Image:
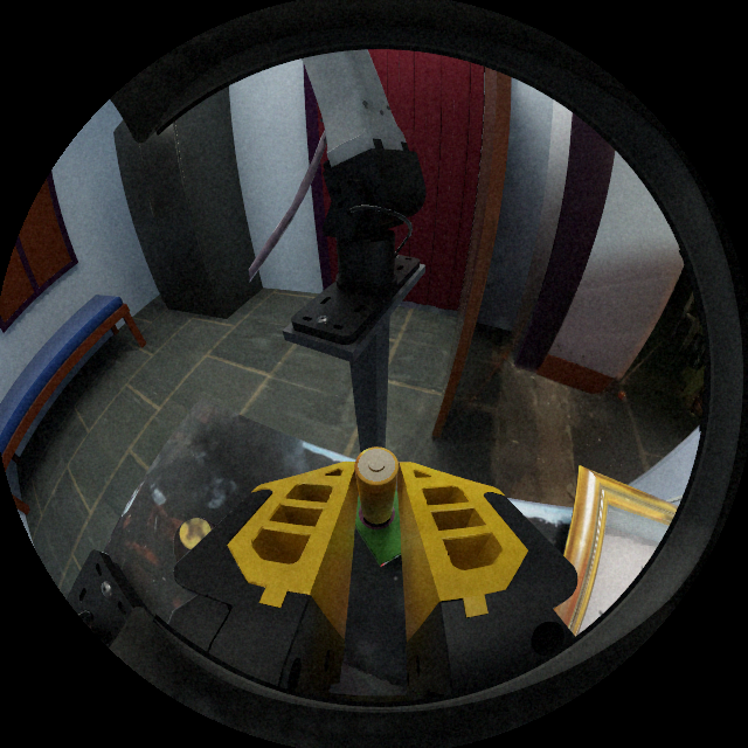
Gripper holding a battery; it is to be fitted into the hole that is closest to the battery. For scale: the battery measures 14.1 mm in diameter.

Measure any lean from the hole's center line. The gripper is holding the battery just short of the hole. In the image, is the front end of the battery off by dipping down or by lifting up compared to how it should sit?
down
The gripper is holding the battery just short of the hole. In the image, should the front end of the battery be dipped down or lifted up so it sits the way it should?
up
